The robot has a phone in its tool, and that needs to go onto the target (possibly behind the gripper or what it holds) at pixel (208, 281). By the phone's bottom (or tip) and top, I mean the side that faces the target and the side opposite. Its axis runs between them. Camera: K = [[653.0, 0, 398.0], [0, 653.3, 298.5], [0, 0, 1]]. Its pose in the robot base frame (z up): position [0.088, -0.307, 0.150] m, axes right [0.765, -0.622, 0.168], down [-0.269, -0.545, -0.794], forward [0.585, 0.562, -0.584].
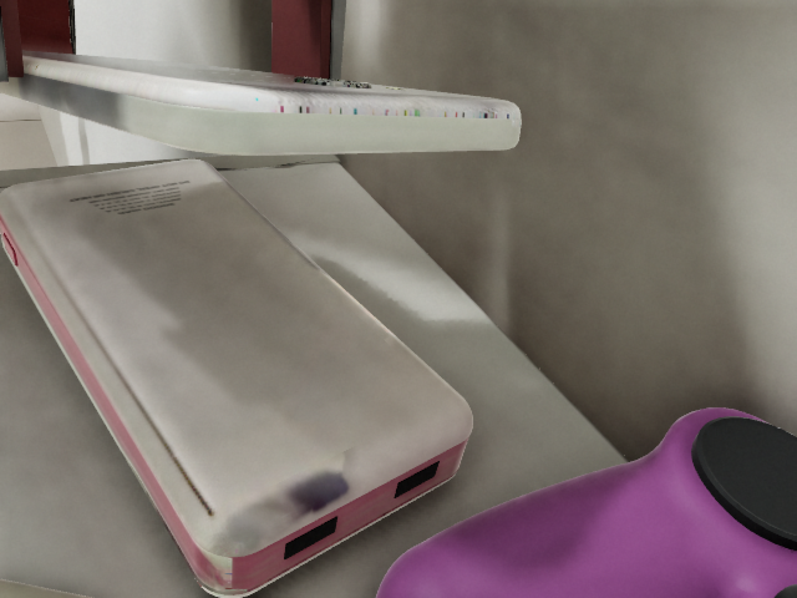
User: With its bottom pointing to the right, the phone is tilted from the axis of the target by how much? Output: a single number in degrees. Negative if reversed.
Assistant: 0
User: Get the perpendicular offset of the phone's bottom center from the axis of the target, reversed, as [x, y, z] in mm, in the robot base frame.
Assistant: [1.6, -3.0, 0.0]
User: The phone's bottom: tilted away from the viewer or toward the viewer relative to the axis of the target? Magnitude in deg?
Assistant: 18° toward
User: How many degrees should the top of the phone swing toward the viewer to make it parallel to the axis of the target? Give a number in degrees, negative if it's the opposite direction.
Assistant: 18
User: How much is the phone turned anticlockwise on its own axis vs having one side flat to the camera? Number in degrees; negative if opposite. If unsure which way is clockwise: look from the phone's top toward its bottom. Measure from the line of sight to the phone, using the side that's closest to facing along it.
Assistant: 27
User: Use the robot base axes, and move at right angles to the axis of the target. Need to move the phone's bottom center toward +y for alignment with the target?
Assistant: No
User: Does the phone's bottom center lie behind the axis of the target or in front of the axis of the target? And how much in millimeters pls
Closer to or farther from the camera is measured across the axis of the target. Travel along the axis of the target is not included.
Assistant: 2 mm behind
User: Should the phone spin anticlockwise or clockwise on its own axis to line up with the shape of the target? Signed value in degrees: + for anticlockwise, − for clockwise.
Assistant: -2
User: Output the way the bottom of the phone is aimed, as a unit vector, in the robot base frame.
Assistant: [-0.13, -0.28, -0.95]
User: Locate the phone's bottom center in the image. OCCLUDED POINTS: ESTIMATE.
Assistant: (195, 108)
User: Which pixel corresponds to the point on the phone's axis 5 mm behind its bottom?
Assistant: (195, 86)
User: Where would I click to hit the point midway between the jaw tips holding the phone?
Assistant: (172, 86)
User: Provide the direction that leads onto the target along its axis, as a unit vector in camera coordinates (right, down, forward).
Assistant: [-0.17, 0.79, 0.58]
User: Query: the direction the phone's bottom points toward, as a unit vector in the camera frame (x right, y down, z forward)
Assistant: [-0.08, 0.94, 0.33]
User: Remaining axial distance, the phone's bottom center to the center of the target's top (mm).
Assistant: 49 mm
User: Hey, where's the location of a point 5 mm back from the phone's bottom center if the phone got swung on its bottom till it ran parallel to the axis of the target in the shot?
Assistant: (195, 88)
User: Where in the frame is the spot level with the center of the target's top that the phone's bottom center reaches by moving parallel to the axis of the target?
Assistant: (198, 277)
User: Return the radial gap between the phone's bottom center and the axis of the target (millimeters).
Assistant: 3
